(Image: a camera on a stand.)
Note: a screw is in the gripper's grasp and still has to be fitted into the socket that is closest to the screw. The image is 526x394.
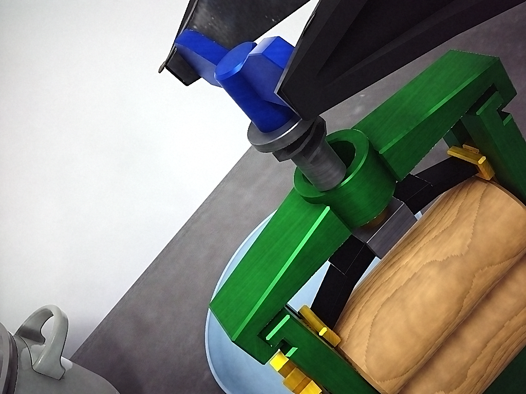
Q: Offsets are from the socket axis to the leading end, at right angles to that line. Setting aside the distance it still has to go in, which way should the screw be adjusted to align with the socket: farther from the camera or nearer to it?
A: Farther
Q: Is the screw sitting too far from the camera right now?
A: No
